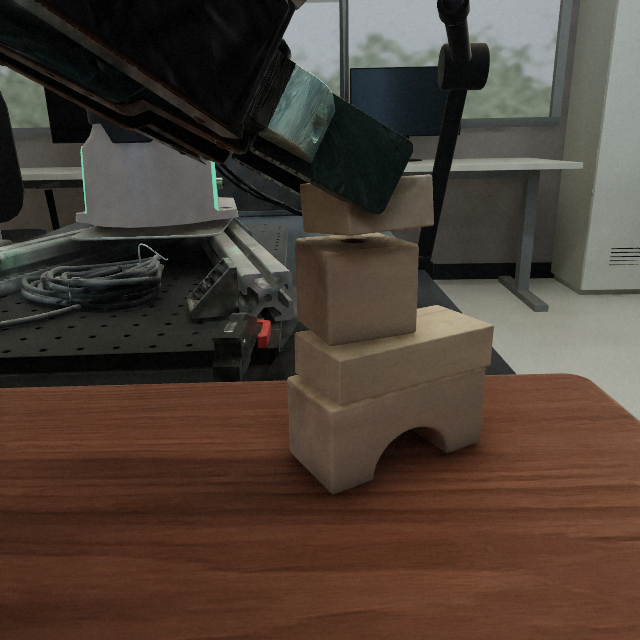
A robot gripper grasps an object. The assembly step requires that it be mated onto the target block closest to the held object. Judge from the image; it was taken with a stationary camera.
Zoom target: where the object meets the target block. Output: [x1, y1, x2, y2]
[270, 80, 540, 350]
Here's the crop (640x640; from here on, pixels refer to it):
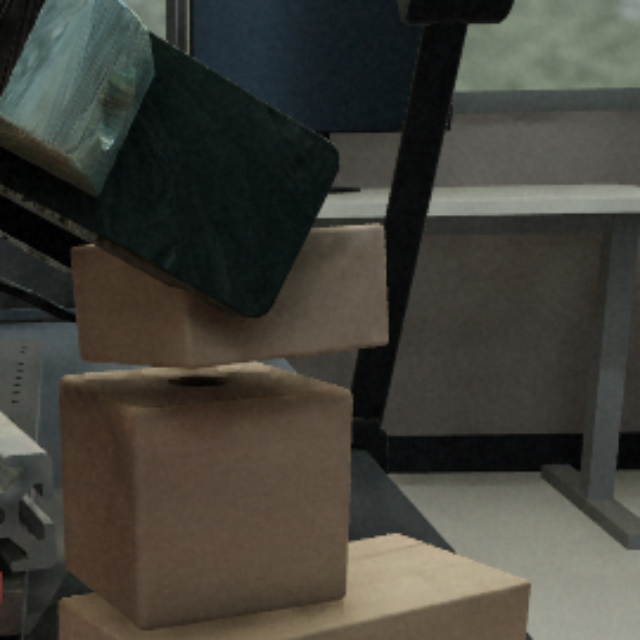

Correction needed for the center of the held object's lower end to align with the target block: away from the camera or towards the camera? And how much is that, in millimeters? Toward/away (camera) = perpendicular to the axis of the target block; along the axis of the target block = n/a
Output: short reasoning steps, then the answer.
Leading end at (227, 353), target block at (199, 380)
Gap along the axis ≈ 4.7 mm
Pushed straight on, it lands at (226, 390)
Its miss has a component of 9.8 px towards the camera
Scale that way ≈ 1.34 px/mm
Offset = 9.8 / 1.34 = 7.3 mm
Answer: 7.3 mm away

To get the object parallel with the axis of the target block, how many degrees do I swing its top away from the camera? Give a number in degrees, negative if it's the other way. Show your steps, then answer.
If it were straight, the object would be seen about 81° from end-on
It's seen about 86° from end-on
Its top leans 86 - 81 = 5° away from the camera, so its leading end points towards the camera
Answer: -5

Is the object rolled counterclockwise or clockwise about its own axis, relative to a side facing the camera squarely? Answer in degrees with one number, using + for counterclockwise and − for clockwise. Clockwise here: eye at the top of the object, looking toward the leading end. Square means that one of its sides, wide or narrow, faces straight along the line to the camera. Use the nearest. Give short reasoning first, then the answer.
Across its leading end, its midline runs from (126, 365) to (320, 342)
Square to the camera, that would run from (113, 361) to (343, 345)
So it's rolled about 32° counterclockwise
Answer: 32

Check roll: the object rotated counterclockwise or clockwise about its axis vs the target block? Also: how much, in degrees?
7 degrees counterclockwise

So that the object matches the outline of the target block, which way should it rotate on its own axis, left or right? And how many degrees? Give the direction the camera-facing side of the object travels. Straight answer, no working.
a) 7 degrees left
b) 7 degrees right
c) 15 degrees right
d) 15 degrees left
a

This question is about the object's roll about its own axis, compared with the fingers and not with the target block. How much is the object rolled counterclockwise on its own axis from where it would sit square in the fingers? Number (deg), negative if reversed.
12
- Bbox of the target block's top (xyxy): [54, 357, 357, 409]
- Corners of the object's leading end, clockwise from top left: (72, 361), (256, 340), (393, 345), (189, 370)
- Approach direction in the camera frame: [0.02, 0.95, 0.31]
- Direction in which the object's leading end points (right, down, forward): [0.07, 0.97, 0.23]
